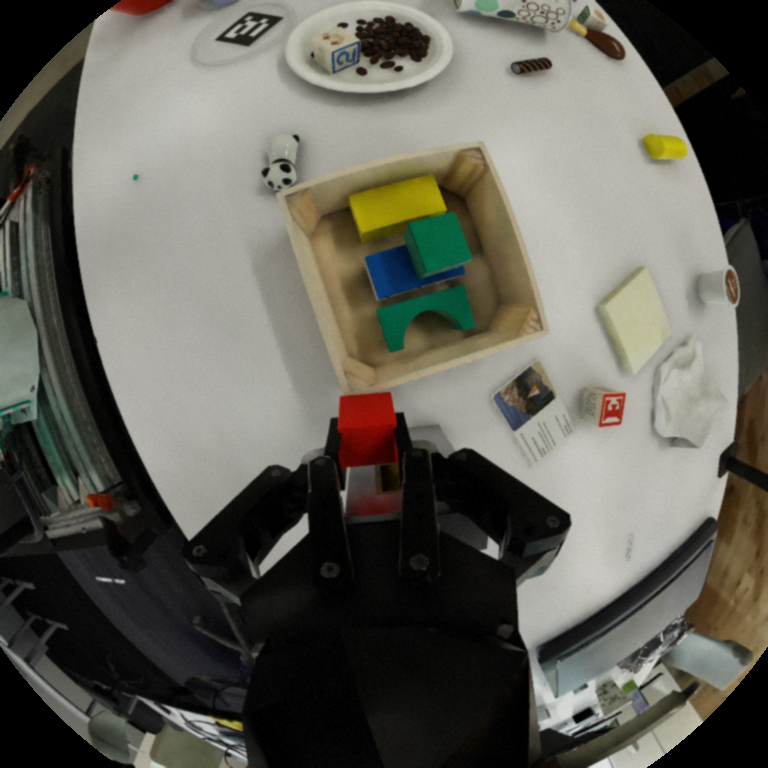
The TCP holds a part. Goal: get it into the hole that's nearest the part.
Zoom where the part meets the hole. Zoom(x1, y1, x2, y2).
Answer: zoom(270, 360, 470, 560)
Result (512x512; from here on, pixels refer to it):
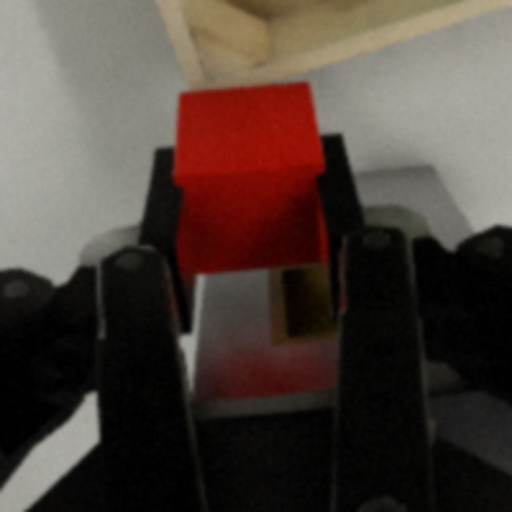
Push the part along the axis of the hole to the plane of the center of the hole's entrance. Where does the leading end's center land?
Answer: [263, 279]
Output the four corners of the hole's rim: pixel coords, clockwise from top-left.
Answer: [279, 269], [406, 255], [433, 320], [284, 338]
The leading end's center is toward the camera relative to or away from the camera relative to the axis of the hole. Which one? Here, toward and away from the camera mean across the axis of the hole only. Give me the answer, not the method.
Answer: away
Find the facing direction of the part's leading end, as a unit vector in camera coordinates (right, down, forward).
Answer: [0.05, 0.86, 0.51]
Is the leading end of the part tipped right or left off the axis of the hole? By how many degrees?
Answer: left, 1°
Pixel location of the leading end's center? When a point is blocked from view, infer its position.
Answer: [256, 224]
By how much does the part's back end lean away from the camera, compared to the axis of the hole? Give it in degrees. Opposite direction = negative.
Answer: -19
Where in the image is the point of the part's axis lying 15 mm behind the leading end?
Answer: [251, 173]
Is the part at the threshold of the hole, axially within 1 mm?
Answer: no
